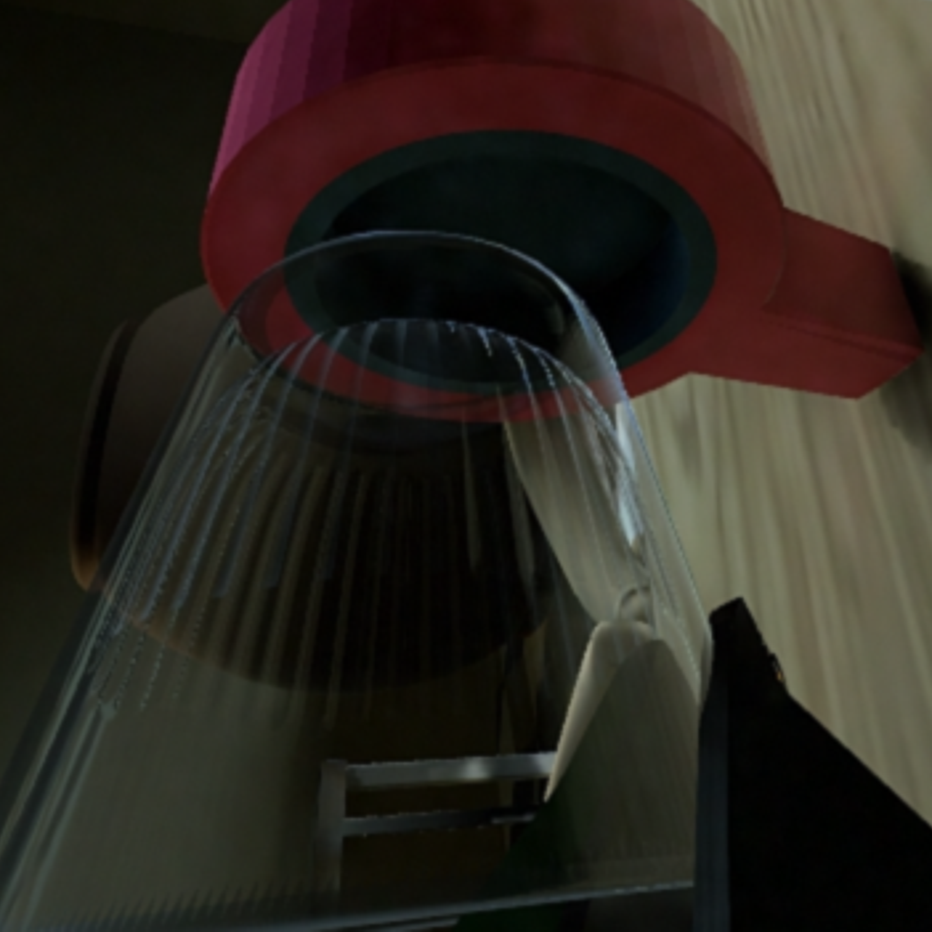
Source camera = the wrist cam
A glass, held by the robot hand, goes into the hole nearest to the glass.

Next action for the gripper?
Move the glass 15 mm right and 7 mm away from the camera. Then slide it straight in.
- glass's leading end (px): (417, 335)
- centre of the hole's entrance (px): (507, 287)
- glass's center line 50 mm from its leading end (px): (407, 659)
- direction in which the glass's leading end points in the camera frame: [-0.10, -0.81, 0.57]
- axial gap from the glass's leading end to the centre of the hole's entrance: 15 mm
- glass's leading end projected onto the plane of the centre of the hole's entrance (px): (421, 263)
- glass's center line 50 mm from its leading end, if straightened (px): (404, 657)
